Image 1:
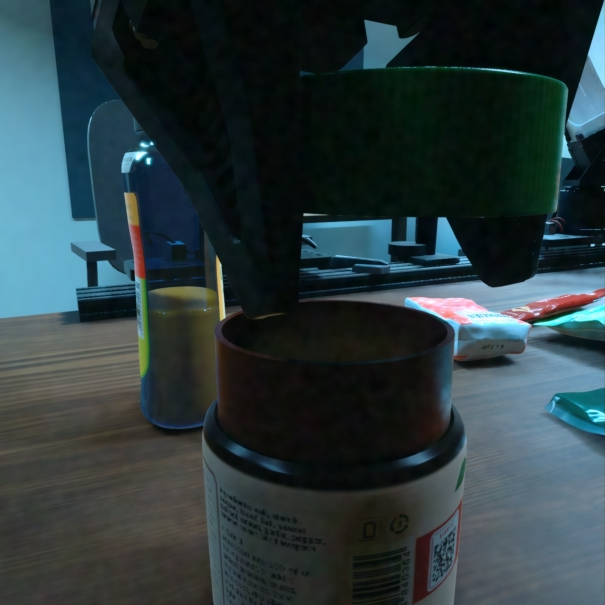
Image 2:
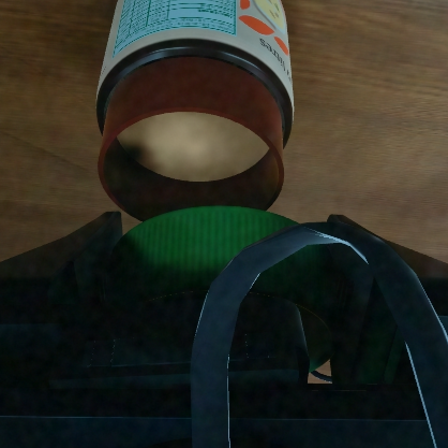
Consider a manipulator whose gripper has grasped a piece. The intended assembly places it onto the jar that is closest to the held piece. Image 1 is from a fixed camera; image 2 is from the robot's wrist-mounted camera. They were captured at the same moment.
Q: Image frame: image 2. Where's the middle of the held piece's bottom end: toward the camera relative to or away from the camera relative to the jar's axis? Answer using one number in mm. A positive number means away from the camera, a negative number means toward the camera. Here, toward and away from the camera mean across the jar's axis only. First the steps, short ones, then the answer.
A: Image 2: leading end at (221,274), jar at (191,178)
Image 1: leading end at (395,206), jar at (332,325)
Let g be the gap along the axis, d the offset away from image 2's camera, and s the offset to the right in image 2
s ≈ 10.8 mm
In image 2 it looks 28.2 mm out along the axis: 0.75 g + 0.66 d - 0.02 s = 28.2
In image 1 it looks 27.5 mm out along the axis: 0.96 g - 0.23 d + 0.14 s = 27.5
Solving: g = 29.4 mm, d = 9.7 mm
So: +9.7

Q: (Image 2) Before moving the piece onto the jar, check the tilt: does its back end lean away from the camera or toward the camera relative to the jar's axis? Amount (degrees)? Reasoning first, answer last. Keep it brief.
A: Leading end at (221,274)
10 mm back along its center line: (220,302)
If it were straight, that would be at (220,302)
The difference has a component of 0.3 px away from the camera
At about 1.7 px/mm, that's 0.3 / 1.7 = 0.2 mm
Its back end leans asin(0.2 / 10) = 1° that way, so its leading end points toward the camera
So: 1° away

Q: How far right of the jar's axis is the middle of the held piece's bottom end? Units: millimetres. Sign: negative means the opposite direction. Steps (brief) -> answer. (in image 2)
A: Leading end at (221,274), jar at (191,178)
Gap along the axis ≈ 29.3 mm
Pushed straight on, it lands at (223,199)
Its miss has a component of 33.3 px right
Scale that way ≈ 3.08 px/mm
Offset = 33.3 / 3.08 = 10.8 mm
So: +10.8

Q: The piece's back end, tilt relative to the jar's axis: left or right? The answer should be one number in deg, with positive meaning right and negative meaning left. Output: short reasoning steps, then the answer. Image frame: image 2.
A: Leading end at (221,274)
10 mm back along its center line: (220,302)
If it were straight, that would be at (220,302)
The difference has a component of 0.3 px right
At about 3.38 px/mm, that's 0.3 / 3.38 = 0.1 mm
Its back end leans asin(0.1 / 10) = 1° that way, so its leading end points left
So: +1
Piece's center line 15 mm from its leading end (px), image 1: (398,139)
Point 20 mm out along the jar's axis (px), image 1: (333,245)
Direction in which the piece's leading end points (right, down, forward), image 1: [-0.01, 0.97, 0.23]
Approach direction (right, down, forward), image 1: [0.01, 0.97, 0.22]
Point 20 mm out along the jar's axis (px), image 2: (187,228)
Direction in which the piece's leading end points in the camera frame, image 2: [0.02, -0.84, 0.55]
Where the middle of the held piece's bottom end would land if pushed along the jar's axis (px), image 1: (391,328)
